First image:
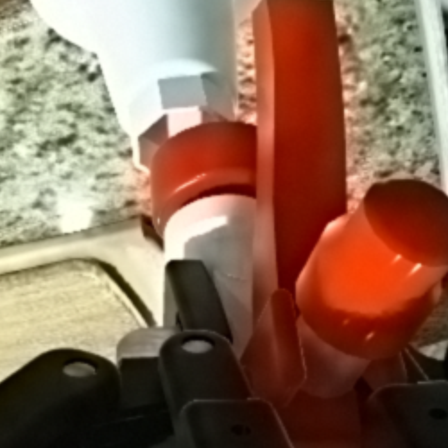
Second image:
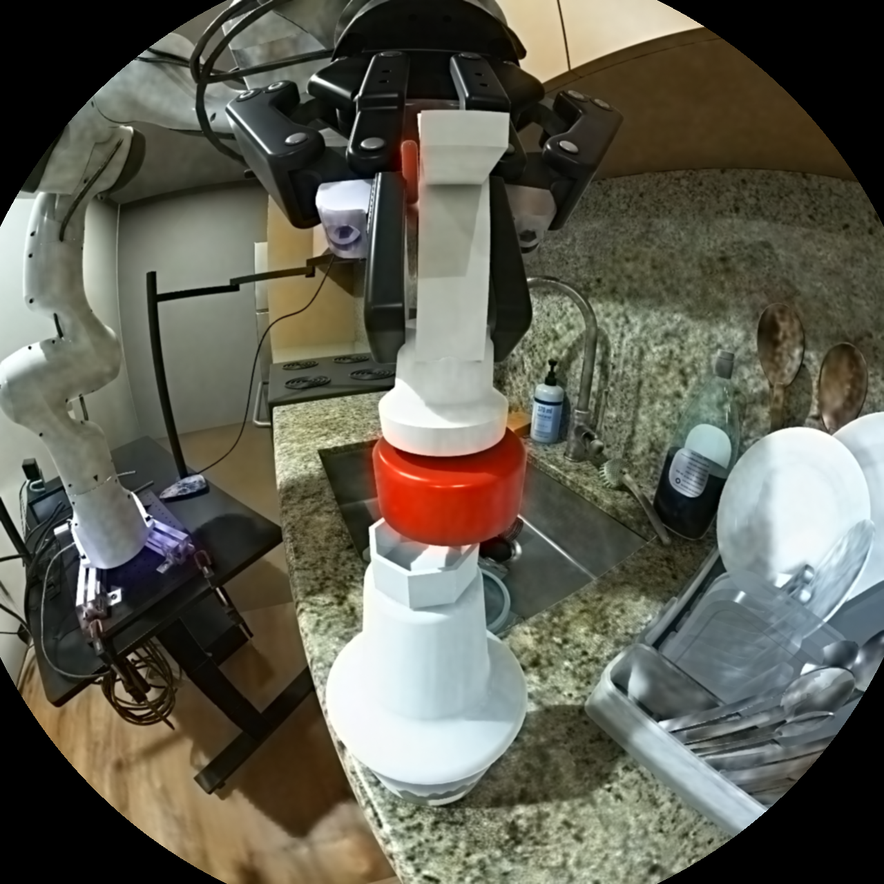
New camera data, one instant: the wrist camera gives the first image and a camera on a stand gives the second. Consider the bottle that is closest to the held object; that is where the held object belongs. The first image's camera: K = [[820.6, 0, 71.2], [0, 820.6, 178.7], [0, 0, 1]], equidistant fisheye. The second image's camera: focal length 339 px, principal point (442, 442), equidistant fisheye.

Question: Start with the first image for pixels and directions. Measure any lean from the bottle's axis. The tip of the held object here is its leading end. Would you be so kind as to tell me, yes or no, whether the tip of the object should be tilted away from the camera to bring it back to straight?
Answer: Yes
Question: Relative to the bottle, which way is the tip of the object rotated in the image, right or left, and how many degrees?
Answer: Right, 3.0 degrees
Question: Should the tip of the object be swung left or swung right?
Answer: It should be swung left.
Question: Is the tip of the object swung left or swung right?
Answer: It's swung right.
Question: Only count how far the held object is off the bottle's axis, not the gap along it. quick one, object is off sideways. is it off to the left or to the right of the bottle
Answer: to the right
